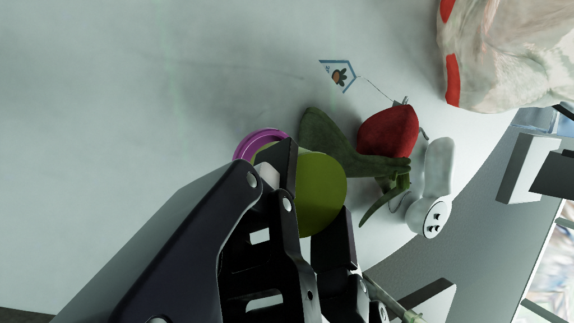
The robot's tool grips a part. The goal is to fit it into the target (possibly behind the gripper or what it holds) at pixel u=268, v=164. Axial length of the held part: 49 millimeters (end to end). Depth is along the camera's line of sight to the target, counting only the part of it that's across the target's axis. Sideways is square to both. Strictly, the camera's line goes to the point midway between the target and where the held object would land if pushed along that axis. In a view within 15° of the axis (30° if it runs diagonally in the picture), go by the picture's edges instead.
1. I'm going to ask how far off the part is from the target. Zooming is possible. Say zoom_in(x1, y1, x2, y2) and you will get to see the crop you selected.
zoom_in(180, 40, 360, 220)
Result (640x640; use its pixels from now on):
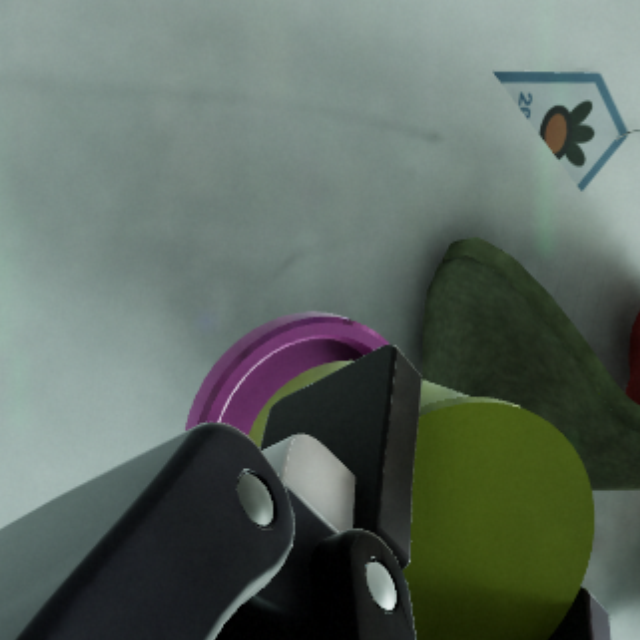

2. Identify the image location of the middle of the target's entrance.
(313, 443)

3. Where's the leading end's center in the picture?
(336, 456)

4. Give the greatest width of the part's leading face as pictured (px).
202 px

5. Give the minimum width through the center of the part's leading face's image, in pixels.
174 px

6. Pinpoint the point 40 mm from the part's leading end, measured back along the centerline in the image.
(435, 542)

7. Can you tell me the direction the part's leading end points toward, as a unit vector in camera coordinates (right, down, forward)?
[-0.41, -0.30, 0.86]

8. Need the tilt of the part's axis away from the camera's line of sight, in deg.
30 degrees

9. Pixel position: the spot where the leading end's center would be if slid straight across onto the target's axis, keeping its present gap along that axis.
(346, 464)

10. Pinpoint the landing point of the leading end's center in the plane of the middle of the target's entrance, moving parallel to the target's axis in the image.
(303, 436)

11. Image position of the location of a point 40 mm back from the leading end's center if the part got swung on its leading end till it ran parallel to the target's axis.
(470, 540)

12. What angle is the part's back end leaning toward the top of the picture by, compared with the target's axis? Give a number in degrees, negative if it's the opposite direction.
-4

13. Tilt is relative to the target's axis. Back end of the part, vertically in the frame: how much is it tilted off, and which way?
4°, down

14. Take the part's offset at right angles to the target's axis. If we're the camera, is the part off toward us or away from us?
toward us

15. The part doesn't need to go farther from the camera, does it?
Yes, it does.

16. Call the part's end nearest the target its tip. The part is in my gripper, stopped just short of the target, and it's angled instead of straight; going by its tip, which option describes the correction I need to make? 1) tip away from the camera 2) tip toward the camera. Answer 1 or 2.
2

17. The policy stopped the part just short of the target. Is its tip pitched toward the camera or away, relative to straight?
Its tip is pitched away from the camera.
